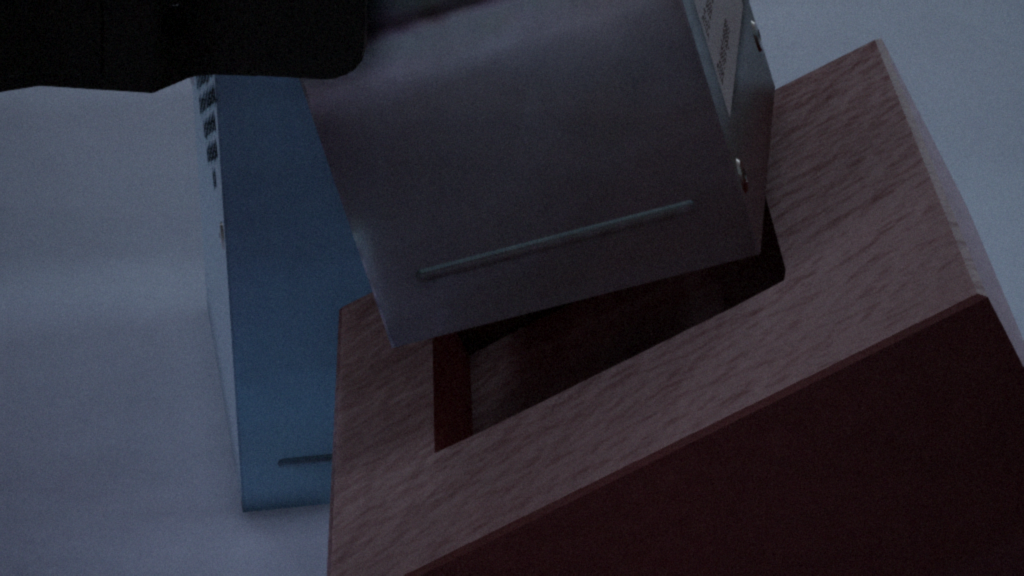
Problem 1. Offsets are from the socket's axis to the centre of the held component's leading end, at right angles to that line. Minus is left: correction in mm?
-4.9 mm
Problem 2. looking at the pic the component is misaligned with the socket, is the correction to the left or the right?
to the left
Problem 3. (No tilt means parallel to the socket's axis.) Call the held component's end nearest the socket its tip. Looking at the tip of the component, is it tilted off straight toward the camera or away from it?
Away
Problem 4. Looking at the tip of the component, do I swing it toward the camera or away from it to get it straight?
Toward
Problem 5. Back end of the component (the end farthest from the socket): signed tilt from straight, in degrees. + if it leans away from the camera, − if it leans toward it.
-2°
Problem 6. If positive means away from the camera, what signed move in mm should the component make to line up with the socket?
-4.7 mm
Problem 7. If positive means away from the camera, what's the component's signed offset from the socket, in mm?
+4.7 mm
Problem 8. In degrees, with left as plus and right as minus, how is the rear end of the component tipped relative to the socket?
-10°
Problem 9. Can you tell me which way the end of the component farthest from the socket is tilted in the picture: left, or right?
Right
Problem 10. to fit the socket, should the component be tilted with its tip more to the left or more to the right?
right
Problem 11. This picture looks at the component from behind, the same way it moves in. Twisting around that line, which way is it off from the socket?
Clockwise.
